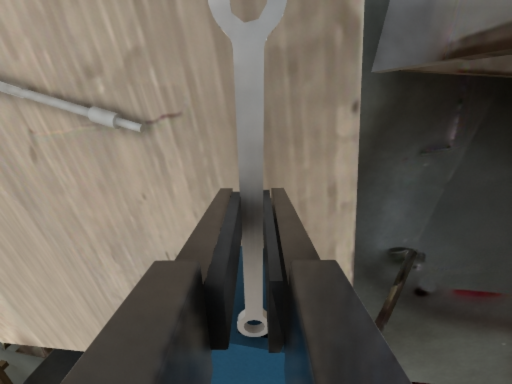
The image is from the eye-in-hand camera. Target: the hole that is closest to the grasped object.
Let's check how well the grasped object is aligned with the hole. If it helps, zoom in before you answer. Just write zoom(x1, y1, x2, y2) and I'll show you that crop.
zoom(190, 240, 330, 380)
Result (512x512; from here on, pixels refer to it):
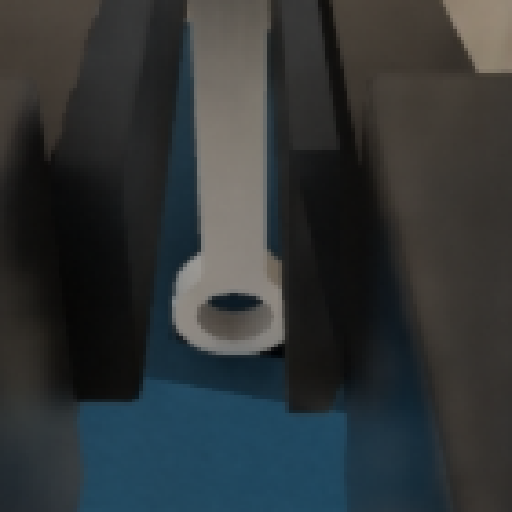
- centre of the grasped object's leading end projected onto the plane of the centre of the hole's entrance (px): [236, 354]
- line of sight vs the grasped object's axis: 32 degrees
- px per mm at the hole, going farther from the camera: 7.7
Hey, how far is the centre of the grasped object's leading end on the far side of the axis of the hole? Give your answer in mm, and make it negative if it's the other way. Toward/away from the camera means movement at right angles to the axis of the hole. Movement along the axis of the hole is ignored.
-3
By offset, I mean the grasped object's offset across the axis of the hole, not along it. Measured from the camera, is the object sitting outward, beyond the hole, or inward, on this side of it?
Inward
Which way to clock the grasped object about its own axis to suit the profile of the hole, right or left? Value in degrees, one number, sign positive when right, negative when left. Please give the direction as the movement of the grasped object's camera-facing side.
-9
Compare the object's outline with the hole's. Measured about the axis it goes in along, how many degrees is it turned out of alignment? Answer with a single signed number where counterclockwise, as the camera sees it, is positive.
+9 degrees
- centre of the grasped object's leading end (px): [236, 340]
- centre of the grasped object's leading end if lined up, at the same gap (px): [230, 318]
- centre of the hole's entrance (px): [230, 332]
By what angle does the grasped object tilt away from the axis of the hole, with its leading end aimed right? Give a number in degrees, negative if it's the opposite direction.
1
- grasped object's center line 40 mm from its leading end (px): [229, 99]
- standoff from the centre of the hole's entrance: 3 mm
